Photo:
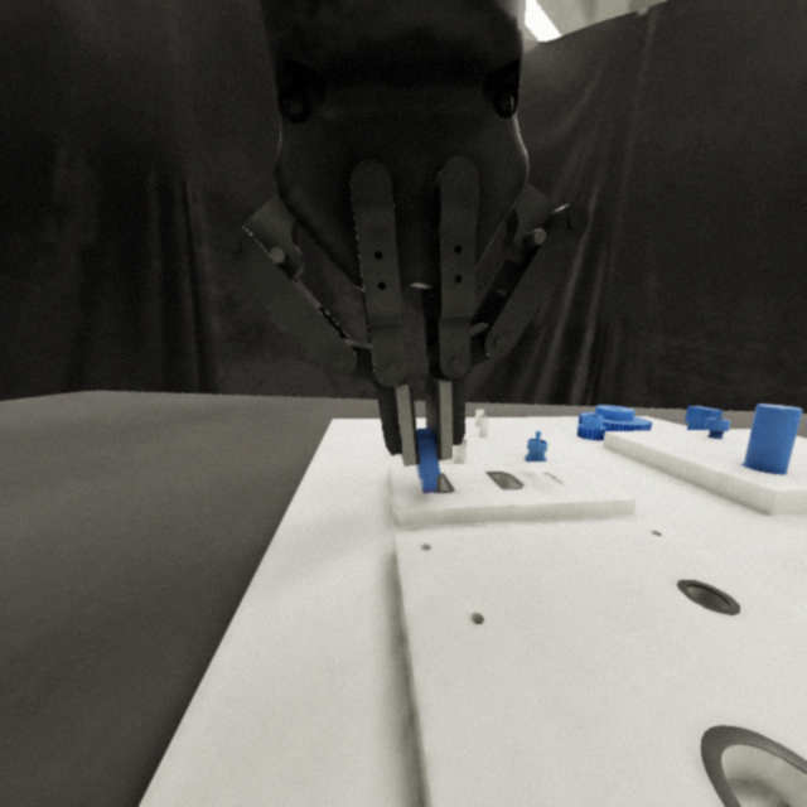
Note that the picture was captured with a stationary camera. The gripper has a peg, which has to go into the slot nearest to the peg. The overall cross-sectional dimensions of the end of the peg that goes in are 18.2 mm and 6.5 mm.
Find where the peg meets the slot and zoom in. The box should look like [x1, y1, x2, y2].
[360, 390, 500, 530]
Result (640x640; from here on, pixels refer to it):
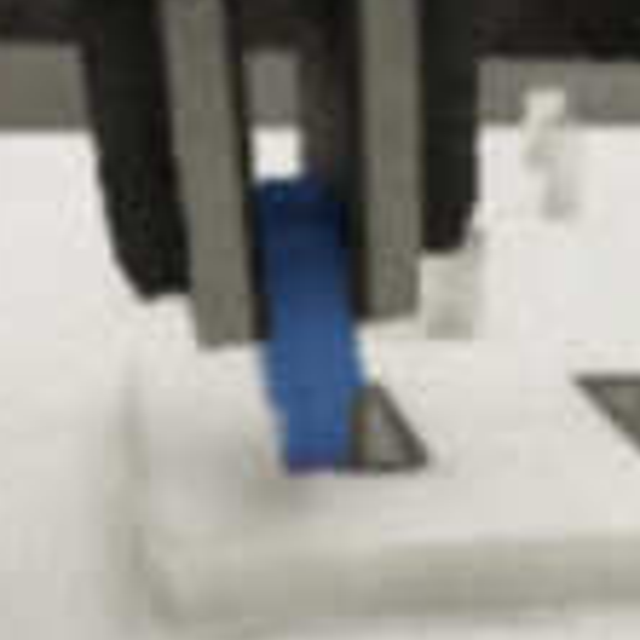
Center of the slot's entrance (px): [357, 423]
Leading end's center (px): [298, 415]
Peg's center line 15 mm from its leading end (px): [292, 298]
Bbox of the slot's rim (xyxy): [308, 387, 412, 463]
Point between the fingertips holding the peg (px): [284, 230]
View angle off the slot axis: 65°
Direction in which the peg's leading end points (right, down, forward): [0.08, 0.91, 0.41]
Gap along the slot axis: 5.2 mm
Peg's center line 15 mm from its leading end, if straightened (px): [303, 282]
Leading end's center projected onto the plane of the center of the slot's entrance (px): [297, 461]
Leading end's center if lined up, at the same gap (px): [359, 380]
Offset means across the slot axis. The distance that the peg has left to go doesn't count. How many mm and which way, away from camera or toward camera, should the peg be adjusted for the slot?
10.4 mm away from the camera.
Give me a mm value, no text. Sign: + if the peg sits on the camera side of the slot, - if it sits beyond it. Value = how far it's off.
10.4
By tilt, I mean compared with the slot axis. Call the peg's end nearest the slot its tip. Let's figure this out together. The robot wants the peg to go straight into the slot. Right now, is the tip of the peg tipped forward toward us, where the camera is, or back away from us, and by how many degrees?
Back away from us, 15 degrees.
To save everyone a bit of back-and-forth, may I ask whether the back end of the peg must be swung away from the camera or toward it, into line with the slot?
Away
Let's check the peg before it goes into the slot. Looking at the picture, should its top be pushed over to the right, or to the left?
Right
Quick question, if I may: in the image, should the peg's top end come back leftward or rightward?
It should come back 4° rightward.
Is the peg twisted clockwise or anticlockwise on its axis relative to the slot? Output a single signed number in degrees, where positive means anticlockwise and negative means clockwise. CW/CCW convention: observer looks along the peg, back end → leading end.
1
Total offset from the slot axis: 12.3 mm
